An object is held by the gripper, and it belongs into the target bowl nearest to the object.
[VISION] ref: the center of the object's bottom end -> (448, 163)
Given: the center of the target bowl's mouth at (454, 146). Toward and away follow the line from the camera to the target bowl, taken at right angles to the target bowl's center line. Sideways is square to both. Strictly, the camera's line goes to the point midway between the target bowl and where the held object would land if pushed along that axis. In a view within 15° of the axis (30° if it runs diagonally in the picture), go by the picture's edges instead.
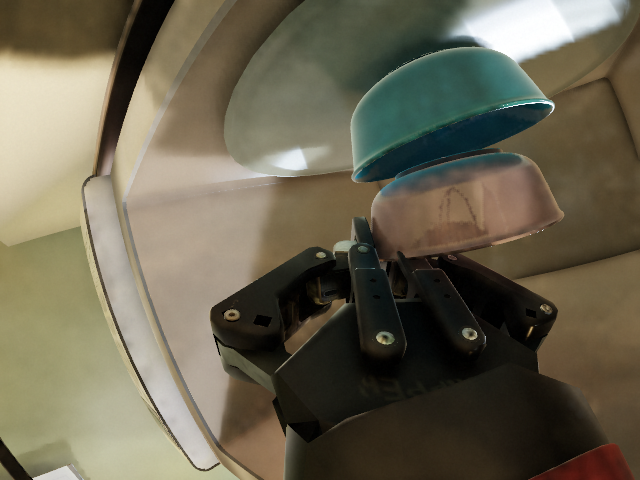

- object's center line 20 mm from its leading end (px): (457, 198)
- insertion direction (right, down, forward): [-0.32, -0.95, 0.00]
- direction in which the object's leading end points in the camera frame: [-0.24, -0.97, -0.03]
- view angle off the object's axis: 83 degrees
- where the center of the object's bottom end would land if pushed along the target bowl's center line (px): (444, 153)
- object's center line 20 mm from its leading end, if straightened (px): (460, 197)
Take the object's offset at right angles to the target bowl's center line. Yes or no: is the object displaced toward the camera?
No
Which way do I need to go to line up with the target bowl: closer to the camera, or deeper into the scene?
Closer to the camera.
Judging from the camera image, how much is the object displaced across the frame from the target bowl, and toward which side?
6.9 mm toward the left
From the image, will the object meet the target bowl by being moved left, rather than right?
No
